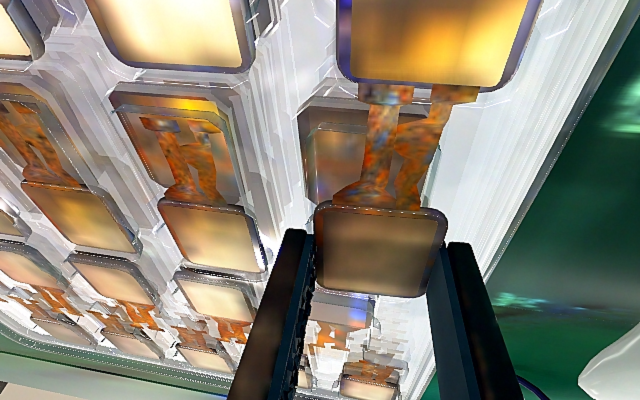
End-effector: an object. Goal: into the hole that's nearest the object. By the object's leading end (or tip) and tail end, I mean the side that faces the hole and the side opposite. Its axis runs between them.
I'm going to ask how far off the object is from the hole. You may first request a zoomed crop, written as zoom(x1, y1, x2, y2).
zoom(280, 20, 630, 370)
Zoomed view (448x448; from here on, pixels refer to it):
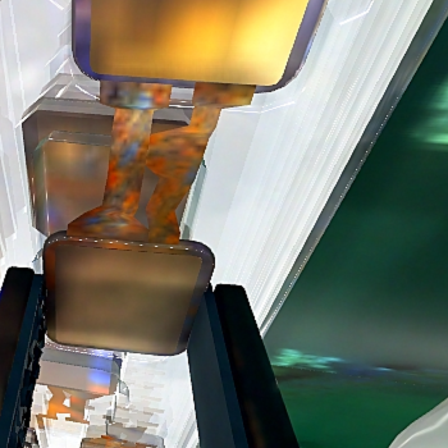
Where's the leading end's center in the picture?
[121, 295]
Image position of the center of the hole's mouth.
[107, 276]
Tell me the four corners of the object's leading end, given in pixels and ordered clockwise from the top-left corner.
[42, 226], [220, 240], [184, 350], [46, 336]
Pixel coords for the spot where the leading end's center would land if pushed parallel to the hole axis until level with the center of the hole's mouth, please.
[123, 277]
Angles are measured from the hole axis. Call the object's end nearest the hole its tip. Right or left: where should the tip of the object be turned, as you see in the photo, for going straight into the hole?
right
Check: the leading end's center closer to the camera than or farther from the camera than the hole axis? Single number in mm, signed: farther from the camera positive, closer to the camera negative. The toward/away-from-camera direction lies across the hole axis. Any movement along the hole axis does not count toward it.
0
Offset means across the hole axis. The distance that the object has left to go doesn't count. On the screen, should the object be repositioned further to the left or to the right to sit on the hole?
It should be repositioned further to the left.
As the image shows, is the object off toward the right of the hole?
Yes
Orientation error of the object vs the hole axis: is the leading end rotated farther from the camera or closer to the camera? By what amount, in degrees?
5° farther
